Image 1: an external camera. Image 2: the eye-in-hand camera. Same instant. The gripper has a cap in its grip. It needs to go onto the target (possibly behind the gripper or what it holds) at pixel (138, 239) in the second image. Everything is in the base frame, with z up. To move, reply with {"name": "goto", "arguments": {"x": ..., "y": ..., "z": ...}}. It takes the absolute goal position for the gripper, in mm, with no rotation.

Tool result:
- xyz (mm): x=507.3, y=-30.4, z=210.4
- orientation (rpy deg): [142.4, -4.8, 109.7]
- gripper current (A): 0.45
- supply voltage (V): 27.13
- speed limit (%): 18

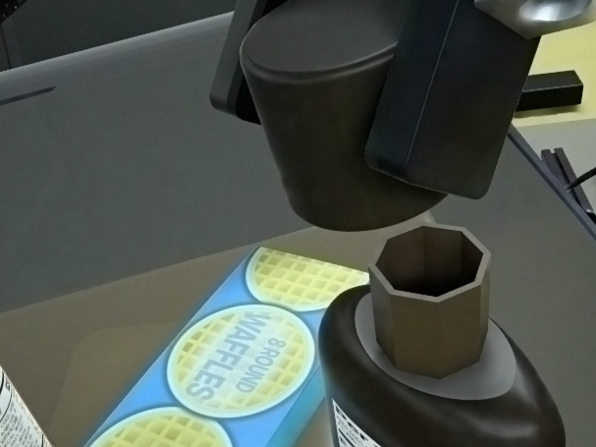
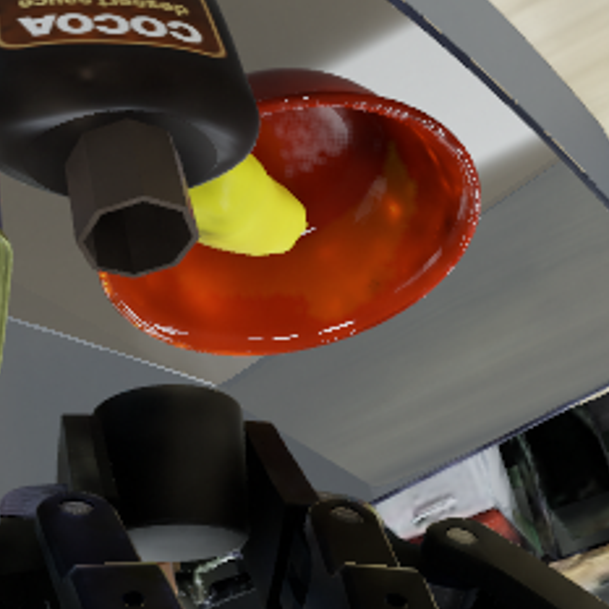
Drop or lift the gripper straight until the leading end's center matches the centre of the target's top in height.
{"name": "goto", "arguments": {"x": 507.3, "y": -30.4, "z": 178.0}}
